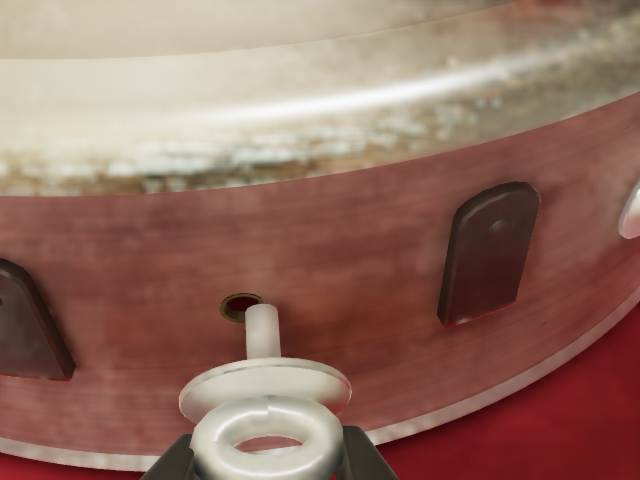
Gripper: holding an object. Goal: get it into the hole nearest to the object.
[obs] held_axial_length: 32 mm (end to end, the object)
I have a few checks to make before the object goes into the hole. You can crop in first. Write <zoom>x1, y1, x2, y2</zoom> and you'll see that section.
<zoom>140, 230, 370, 460</zoom>
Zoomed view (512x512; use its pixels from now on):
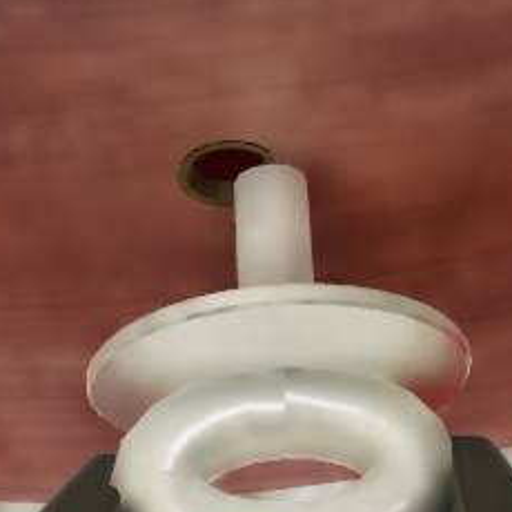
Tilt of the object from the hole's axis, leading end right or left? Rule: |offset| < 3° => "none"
none
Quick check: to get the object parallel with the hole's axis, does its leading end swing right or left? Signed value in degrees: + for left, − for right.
+1
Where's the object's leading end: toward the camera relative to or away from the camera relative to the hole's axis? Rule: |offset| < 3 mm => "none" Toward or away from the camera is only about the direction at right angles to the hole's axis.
none
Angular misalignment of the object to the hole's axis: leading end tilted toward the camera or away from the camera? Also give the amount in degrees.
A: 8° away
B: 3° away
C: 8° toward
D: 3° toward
C
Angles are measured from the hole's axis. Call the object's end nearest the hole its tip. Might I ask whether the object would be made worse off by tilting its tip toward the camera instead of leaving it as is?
Yes
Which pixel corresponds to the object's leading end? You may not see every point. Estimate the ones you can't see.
(270, 182)
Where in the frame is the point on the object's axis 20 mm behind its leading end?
(283, 431)
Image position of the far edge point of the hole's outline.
(231, 201)
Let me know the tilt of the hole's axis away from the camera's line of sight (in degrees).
52°
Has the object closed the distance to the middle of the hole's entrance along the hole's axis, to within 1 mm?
Yes
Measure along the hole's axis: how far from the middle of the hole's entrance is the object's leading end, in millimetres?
0.6 mm
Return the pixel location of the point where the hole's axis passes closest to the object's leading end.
(229, 182)
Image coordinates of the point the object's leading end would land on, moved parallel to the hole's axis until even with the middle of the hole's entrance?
(270, 176)
